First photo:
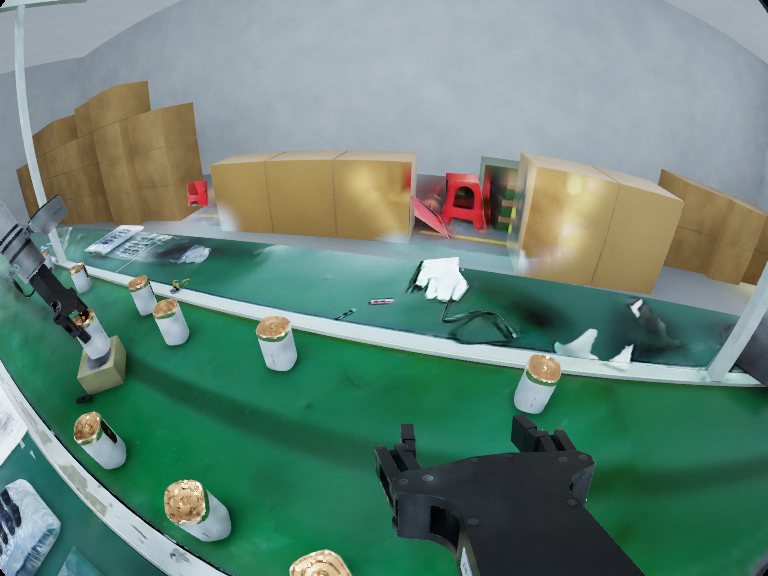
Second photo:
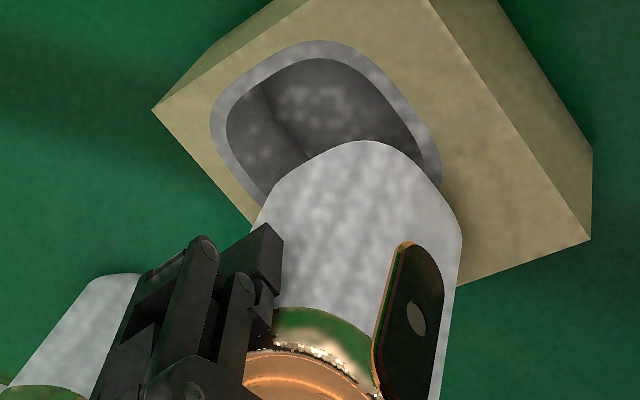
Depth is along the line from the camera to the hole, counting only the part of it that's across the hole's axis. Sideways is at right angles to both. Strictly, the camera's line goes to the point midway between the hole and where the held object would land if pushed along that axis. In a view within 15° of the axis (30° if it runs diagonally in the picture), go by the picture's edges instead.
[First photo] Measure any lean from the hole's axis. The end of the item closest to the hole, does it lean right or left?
It leans right.

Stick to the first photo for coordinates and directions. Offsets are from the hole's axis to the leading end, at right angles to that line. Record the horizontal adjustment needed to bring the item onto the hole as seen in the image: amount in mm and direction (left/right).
12.8 mm left

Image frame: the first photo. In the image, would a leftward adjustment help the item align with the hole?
Yes

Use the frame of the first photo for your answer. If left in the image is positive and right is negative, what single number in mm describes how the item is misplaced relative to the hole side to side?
-12.8 mm

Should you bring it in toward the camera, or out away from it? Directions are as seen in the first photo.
In toward the camera
